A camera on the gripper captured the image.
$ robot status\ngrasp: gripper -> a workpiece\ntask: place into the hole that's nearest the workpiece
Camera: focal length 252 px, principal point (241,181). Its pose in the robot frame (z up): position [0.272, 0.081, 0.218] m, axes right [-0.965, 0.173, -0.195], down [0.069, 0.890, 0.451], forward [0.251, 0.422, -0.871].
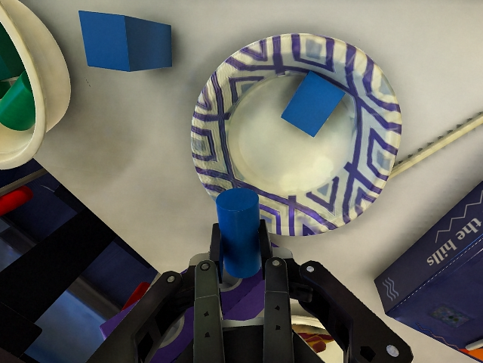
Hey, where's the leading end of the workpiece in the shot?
(242,263)
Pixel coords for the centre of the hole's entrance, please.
(222,273)
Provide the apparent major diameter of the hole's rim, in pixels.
36 px
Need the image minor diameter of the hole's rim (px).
28 px
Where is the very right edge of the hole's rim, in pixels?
(240,274)
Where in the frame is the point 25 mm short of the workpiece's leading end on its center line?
(240,238)
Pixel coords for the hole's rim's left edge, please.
(204,273)
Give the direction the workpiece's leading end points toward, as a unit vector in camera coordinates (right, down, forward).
[0.07, 0.88, 0.47]
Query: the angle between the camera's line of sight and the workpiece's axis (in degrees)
44 degrees
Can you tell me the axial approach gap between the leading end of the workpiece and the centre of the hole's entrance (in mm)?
19 mm
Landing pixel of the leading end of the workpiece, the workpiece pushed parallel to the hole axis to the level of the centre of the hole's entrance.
(241,280)
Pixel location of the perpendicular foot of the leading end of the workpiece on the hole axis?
(222,257)
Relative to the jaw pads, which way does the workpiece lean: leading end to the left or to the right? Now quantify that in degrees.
0 degrees
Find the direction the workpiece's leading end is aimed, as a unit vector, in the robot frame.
[0.11, 0.99, -0.03]
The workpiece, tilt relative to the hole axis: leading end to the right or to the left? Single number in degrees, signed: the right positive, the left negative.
7
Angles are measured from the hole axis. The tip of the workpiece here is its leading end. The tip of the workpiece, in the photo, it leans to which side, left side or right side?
right
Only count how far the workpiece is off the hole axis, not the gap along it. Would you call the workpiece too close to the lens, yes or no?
Yes
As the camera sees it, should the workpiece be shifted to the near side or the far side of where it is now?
the far side
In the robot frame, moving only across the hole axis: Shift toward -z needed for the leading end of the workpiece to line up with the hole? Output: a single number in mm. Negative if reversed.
3
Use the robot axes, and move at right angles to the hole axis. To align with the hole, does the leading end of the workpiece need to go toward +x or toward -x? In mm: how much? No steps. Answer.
+x, 17 mm
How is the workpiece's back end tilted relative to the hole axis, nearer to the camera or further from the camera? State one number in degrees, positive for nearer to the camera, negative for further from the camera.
0
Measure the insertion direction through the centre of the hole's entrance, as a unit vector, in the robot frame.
[0.22, 0.98, 0.00]
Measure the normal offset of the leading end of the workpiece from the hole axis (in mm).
17 mm
